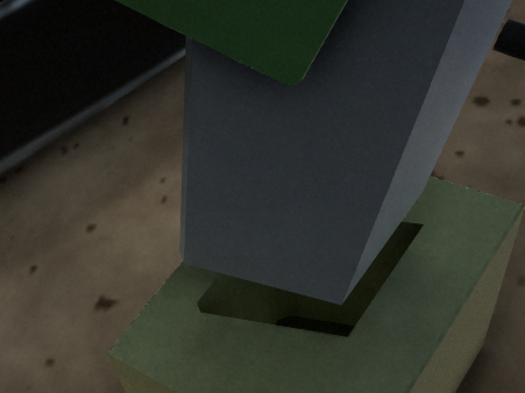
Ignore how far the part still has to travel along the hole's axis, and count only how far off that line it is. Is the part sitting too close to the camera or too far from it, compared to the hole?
Too close
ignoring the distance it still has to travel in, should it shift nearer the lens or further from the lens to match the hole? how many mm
further from the lens, 3.6 mm
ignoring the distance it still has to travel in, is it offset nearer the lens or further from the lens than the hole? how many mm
nearer the lens, 3.6 mm
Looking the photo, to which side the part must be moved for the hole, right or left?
Right
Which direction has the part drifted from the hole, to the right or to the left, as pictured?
It has drifted to the left.
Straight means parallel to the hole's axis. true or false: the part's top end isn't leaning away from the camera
true
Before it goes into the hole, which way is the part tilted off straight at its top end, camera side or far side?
Camera side
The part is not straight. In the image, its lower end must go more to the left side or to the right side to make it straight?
right
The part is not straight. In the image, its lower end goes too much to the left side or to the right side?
left
